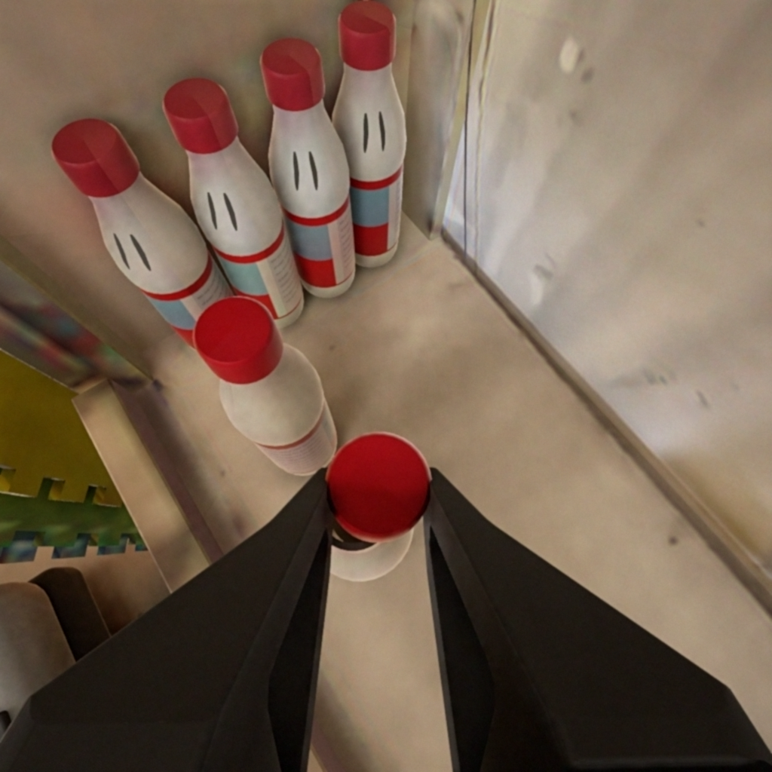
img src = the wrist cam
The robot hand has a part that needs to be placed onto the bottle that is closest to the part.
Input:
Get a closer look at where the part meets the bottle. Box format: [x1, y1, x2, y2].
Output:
[280, 410, 470, 600]
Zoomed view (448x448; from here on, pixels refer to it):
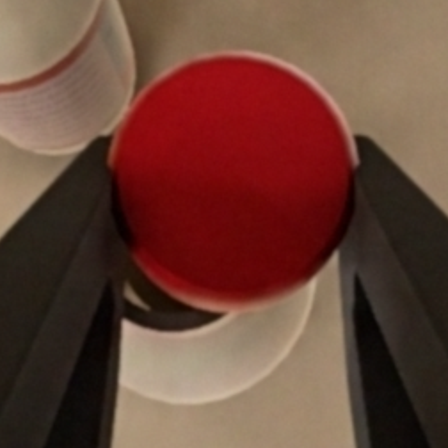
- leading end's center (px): [232, 190]
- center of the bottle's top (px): [174, 232]
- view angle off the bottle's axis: 6°
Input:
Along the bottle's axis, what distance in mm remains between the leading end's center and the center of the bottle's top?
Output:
Can't tell exactly when looking along the axis: about 3 to 17 mm. A side view would settle it.
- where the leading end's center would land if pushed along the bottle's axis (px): [232, 196]
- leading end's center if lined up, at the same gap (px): [172, 227]
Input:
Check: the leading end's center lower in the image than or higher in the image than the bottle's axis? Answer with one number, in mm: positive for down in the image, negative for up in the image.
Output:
-3.9
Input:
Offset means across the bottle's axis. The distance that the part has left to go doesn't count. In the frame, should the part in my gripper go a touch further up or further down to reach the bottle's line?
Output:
down
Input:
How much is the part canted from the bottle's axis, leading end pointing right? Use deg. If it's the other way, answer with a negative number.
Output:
0
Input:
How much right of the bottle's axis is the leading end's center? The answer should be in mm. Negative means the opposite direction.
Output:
6.4
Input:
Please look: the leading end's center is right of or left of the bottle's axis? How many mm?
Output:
right, 6.4 mm
